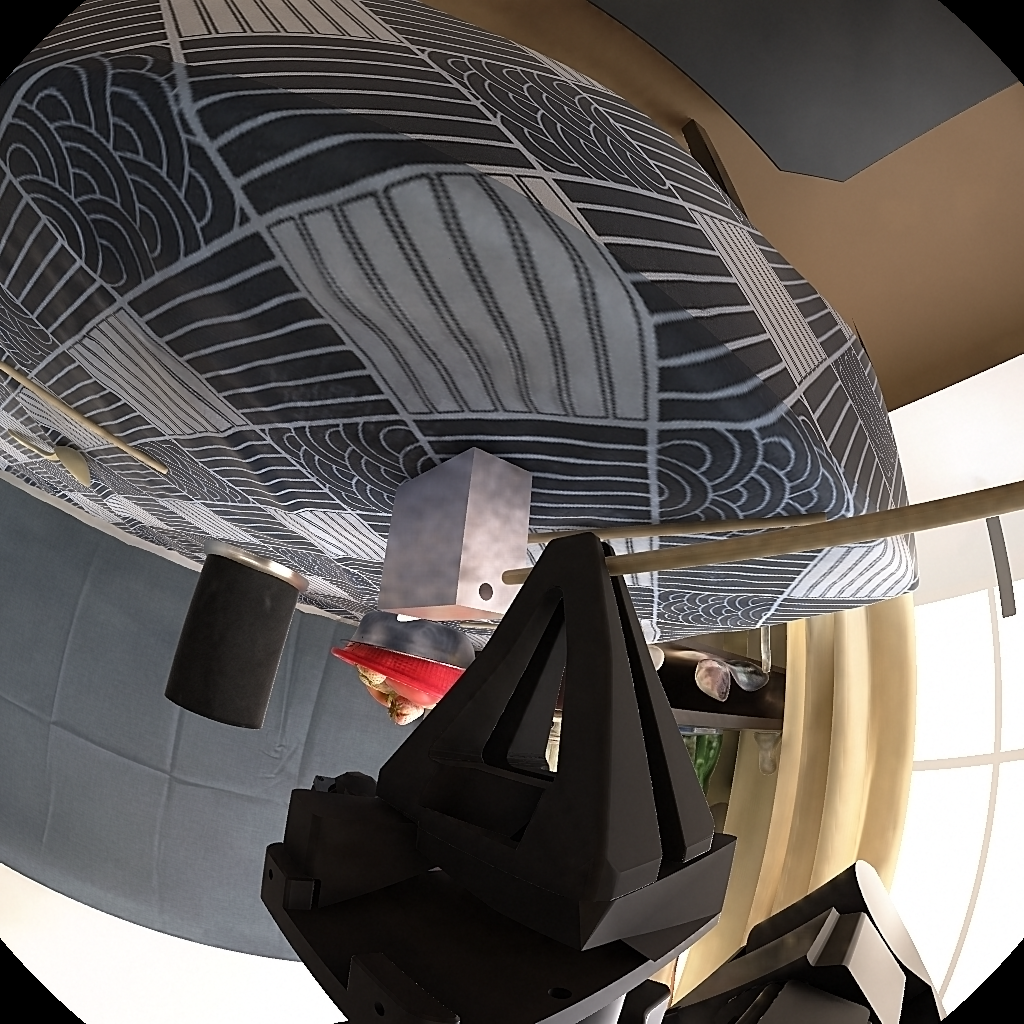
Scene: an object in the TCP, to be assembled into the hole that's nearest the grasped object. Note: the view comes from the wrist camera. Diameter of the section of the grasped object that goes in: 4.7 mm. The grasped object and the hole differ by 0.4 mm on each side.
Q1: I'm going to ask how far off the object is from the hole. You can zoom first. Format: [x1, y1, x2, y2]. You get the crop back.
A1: [450, 530, 550, 630]
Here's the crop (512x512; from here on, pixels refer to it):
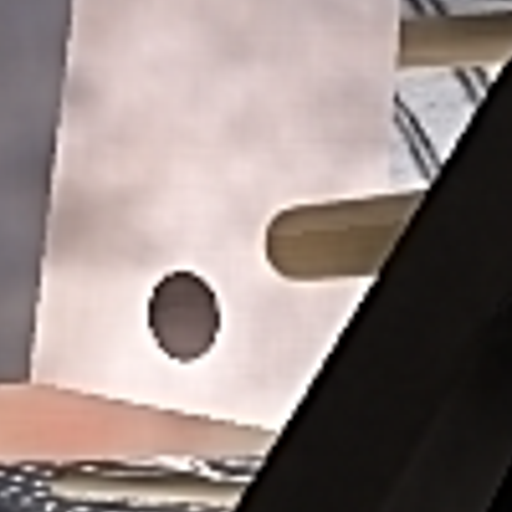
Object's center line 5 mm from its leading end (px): (346, 239)
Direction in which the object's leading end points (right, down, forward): [-0.68, 0.17, 0.72]
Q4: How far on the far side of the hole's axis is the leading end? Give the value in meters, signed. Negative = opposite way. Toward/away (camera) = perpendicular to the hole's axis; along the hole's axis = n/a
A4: 0.0020
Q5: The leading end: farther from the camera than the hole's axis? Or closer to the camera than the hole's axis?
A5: Farther
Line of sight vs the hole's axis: 38.3 degrees
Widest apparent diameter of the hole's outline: 92 px
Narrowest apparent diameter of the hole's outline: 71 px
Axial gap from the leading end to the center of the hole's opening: 0.0077 m
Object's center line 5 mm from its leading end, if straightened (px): (344, 236)
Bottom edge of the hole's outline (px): (190, 362)
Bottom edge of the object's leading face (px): (290, 283)
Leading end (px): (286, 245)
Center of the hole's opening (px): (184, 316)
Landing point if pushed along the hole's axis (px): (203, 257)
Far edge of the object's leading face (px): (314, 241)
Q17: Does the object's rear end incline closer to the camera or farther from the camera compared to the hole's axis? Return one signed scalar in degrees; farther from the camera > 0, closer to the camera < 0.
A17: 1.0
